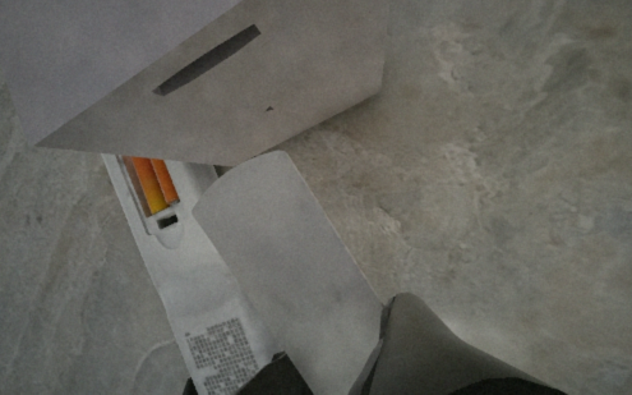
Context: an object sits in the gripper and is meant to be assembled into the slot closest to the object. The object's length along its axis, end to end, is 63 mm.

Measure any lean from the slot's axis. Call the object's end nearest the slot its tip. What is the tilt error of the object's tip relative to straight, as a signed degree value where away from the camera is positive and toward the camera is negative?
-4°

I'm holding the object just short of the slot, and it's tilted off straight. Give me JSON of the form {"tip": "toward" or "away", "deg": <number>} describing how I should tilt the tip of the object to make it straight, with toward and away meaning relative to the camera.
{"tip": "away", "deg": 4}

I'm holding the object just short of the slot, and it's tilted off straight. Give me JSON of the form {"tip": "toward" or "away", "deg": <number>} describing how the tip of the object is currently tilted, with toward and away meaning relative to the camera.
{"tip": "toward", "deg": 4}

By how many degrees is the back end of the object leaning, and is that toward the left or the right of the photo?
11°, toward the right.

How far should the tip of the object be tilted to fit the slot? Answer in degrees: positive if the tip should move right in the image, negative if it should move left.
+11°

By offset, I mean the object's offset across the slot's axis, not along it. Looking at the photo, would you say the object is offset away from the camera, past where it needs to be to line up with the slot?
Yes

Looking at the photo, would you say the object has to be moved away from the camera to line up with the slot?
No

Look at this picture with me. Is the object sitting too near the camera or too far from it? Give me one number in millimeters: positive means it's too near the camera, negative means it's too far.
-2 mm

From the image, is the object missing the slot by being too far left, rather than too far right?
Yes

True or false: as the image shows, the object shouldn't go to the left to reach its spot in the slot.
True
